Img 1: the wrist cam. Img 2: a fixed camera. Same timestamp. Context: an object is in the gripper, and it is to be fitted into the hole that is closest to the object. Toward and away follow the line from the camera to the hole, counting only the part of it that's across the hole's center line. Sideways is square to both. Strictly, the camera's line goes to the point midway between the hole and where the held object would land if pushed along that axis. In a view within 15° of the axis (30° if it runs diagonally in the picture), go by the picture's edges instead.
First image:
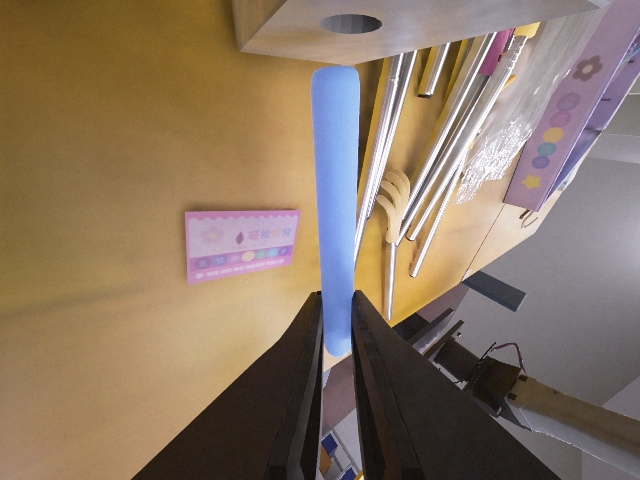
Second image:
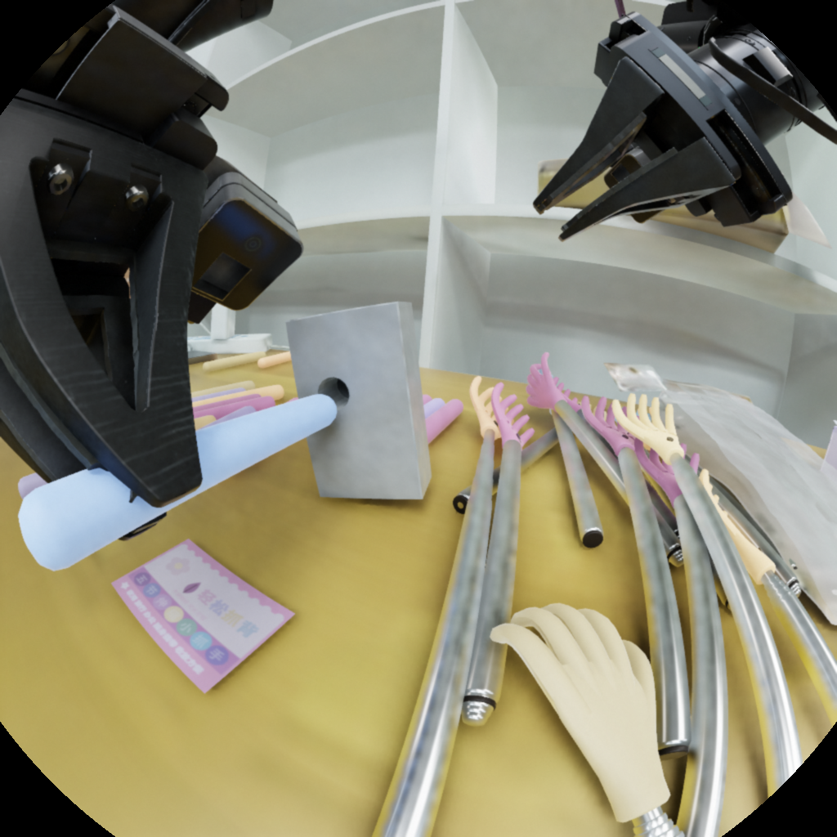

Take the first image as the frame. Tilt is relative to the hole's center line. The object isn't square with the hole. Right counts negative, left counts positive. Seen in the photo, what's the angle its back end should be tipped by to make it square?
5°
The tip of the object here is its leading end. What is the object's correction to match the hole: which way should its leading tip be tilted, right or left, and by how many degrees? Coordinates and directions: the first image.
Right, 5 degrees
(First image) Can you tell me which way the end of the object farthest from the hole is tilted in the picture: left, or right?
Right
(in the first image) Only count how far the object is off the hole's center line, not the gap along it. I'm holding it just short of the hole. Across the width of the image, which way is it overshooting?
To the left.
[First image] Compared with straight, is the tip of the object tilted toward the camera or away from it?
The tip is tilted 4° away from the camera.
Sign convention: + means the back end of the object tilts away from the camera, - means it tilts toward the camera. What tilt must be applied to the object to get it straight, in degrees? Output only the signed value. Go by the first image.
+4
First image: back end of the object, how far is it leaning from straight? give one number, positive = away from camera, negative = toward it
-4°
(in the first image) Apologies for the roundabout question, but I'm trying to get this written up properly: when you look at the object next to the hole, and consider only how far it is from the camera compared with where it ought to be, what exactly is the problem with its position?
It's too far from the camera
